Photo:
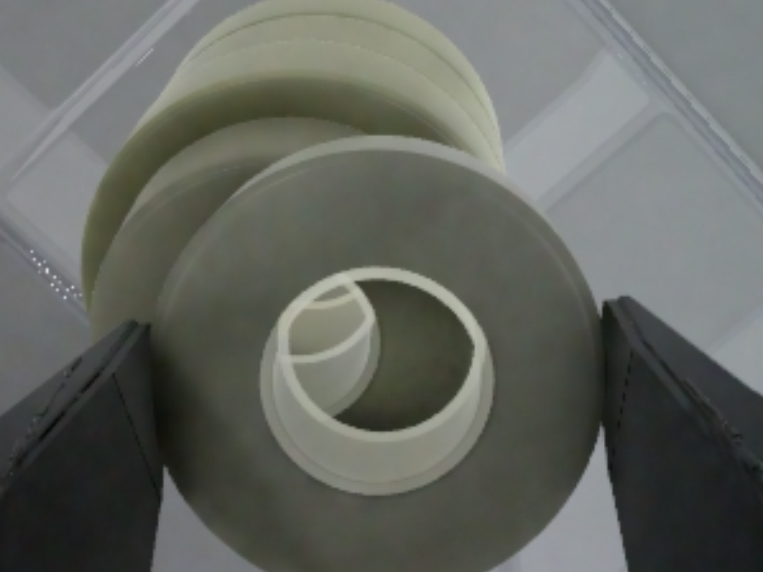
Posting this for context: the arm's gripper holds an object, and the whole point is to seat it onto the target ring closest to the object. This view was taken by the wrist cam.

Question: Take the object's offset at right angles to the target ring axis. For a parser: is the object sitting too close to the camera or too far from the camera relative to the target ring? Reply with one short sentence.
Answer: It is too close to the camera.
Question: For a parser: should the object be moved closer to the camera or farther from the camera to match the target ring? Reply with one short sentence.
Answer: It should be moved farther from the camera.
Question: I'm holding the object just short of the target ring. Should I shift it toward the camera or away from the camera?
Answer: I should shift it away from the camera.
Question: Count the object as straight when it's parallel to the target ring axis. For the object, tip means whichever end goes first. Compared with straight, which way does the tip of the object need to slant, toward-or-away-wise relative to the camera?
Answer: Toward the camera
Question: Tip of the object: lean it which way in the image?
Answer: Left
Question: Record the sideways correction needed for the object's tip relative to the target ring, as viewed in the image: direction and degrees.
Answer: Left, 1.7°
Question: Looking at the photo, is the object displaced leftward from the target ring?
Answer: No
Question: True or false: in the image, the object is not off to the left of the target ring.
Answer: True
